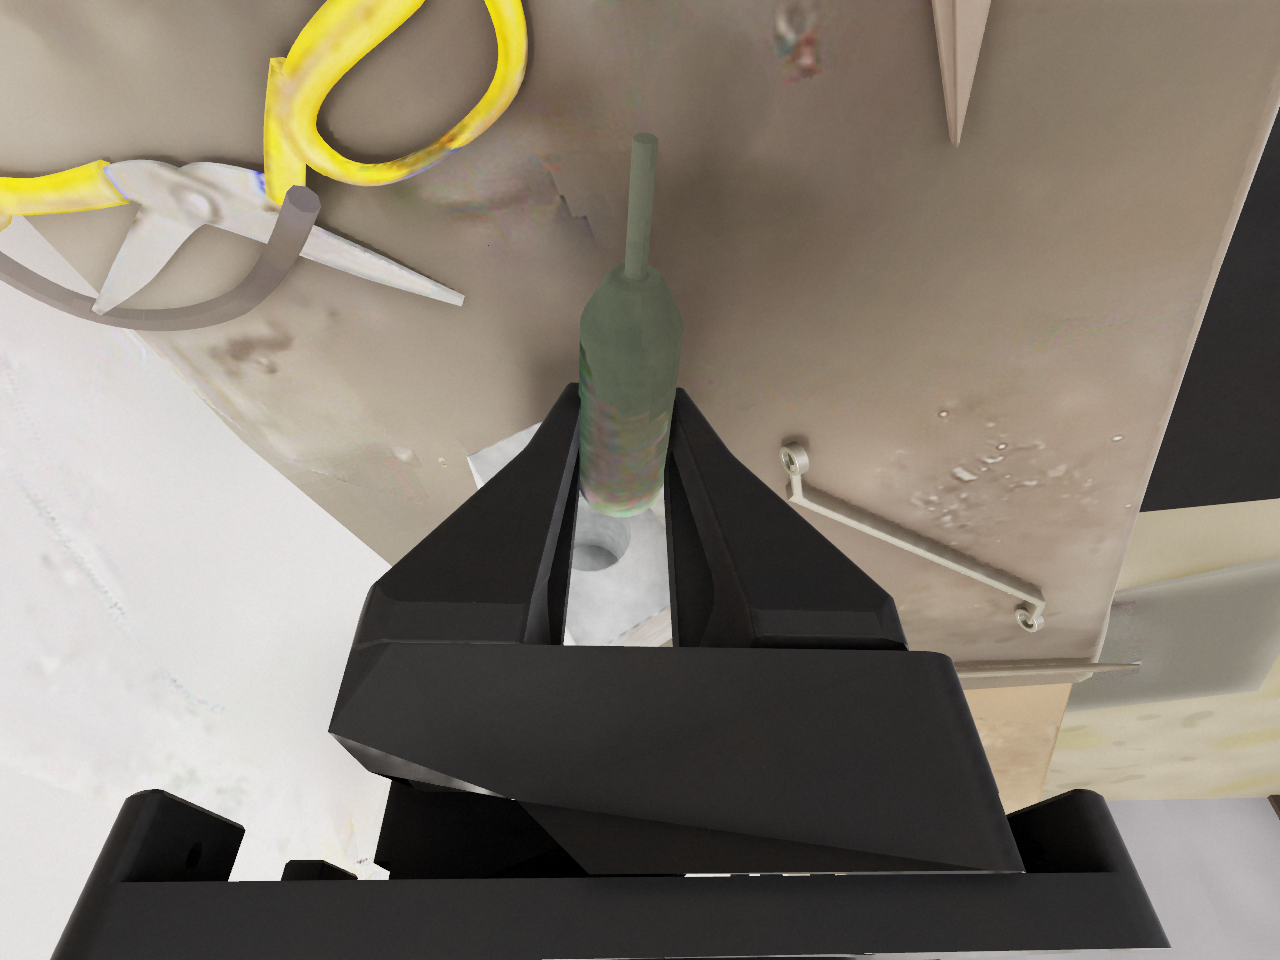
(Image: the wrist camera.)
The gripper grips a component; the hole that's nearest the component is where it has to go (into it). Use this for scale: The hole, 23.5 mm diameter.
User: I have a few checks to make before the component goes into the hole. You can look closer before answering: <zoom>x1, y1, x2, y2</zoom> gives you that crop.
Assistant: <zoom>450, 130, 930, 610</zoom>
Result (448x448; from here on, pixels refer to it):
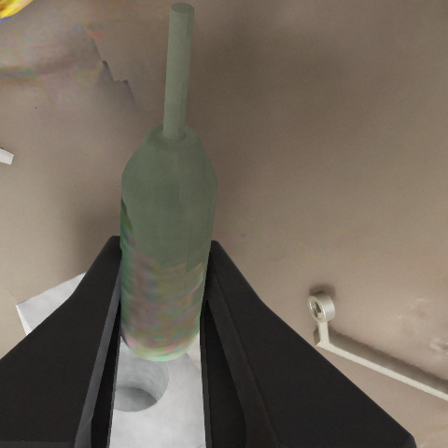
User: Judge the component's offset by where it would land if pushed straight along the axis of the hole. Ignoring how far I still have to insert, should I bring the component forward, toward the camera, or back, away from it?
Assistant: I should bring it forward.
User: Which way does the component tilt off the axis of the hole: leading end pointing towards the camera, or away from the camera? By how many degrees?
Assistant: towards, 13°
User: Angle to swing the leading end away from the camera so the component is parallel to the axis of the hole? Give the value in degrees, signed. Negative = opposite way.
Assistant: 13
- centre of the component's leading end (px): (158, 333)
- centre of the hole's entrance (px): (130, 375)
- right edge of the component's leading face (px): (196, 335)
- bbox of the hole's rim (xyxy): [92, 341, 168, 412]
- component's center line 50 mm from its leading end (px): (170, 177)
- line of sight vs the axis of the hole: 23°
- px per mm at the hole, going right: 3.2
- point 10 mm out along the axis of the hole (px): (130, 362)
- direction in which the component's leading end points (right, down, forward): [-0.07, 0.65, 0.76]
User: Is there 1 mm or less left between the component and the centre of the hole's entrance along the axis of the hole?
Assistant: no
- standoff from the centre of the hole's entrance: 25 mm
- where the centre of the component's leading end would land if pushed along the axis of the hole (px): (154, 369)
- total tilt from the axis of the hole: 13°
